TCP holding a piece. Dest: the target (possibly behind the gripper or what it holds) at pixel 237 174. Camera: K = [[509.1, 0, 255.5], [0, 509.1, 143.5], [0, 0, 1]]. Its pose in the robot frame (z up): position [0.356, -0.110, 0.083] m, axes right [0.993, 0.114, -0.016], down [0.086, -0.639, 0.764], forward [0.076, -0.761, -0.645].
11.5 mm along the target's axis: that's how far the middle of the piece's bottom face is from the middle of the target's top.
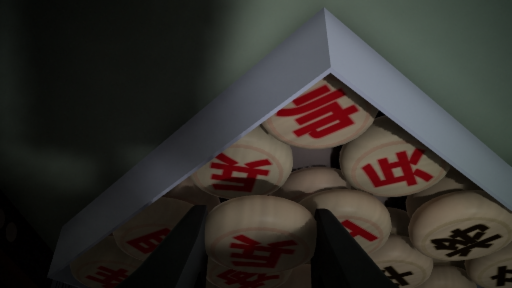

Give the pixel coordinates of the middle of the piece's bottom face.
[260, 221]
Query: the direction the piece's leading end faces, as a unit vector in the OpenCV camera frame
[0.02, -0.78, 0.63]
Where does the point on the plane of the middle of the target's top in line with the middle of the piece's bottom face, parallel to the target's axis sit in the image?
[261, 180]
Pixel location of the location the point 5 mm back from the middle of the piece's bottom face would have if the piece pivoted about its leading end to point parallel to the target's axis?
[260, 240]
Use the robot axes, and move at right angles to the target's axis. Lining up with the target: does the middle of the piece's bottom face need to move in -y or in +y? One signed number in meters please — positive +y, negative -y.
0.0019
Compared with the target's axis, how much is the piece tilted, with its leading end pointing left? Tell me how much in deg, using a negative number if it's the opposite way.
0
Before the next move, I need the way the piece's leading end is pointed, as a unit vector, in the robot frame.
[0.00, 0.02, -1.00]
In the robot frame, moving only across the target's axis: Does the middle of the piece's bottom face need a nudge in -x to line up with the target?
Yes
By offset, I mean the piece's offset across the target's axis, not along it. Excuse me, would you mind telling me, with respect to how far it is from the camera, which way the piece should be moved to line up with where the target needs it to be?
Nearer the camera
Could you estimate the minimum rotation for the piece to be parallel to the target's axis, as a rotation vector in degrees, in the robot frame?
[-1, 0, 0]
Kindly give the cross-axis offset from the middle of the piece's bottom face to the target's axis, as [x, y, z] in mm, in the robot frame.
[-5.9, 1.9, 0.0]
